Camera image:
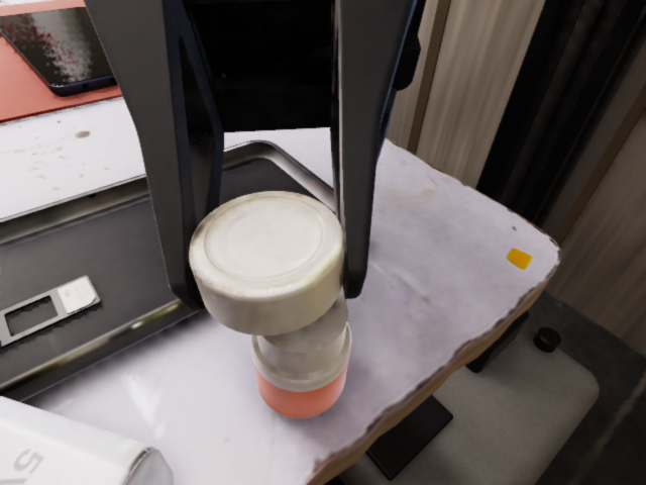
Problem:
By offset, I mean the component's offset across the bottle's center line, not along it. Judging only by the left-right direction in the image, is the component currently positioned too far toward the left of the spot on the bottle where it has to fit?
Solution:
Yes
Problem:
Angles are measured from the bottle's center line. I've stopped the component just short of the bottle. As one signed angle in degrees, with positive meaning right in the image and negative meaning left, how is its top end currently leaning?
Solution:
-3°
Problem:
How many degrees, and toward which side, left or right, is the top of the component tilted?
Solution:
3 degrees, left
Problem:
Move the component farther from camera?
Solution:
Yes
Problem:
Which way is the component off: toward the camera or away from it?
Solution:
Toward the camera, 2.7 mm.
